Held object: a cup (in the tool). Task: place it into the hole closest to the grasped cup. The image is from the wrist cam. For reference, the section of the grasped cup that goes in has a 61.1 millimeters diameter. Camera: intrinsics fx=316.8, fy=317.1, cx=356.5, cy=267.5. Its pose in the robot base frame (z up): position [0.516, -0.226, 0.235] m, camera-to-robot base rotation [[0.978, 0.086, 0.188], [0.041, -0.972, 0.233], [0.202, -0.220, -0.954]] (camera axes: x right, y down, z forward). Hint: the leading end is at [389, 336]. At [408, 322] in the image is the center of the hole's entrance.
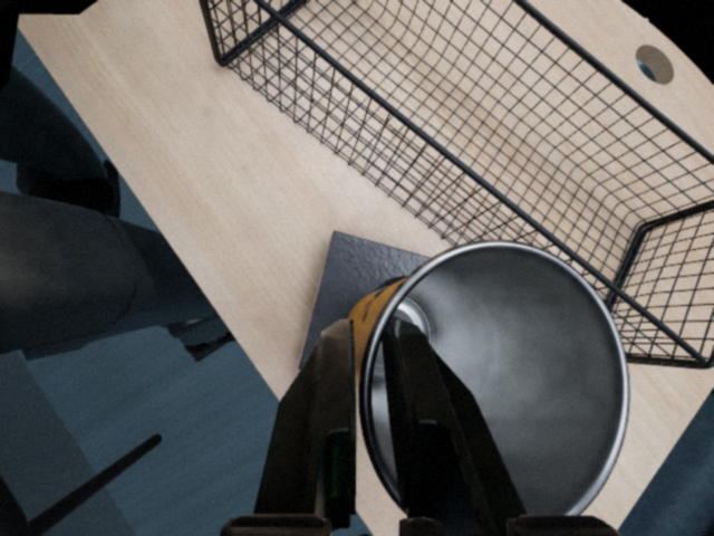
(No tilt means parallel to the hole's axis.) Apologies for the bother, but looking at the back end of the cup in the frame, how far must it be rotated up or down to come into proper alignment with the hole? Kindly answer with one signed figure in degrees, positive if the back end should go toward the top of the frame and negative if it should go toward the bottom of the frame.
+8°
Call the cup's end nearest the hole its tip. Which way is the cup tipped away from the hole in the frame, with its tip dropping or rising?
rising
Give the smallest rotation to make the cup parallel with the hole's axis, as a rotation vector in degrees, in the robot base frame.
[-8, 0, 0]
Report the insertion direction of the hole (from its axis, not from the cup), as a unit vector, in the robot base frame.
[0.00, 0.00, -1.00]
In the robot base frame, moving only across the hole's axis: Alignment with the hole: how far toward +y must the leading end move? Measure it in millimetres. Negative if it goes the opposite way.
10
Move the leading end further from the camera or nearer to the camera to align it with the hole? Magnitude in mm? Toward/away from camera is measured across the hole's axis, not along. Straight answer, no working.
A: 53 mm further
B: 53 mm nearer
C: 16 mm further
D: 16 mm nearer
C
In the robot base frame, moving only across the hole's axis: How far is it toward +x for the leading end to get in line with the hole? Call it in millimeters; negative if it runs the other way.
15
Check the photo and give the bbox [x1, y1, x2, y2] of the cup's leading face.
[343, 290, 432, 384]
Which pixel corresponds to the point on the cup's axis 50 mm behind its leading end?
[420, 350]
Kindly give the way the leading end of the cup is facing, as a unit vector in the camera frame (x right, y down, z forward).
[-0.20, 0.08, 0.98]
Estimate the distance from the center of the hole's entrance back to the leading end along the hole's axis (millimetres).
4 mm
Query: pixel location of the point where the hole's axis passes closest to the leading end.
[411, 322]
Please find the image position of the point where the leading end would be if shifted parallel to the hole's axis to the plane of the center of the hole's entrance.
[387, 336]
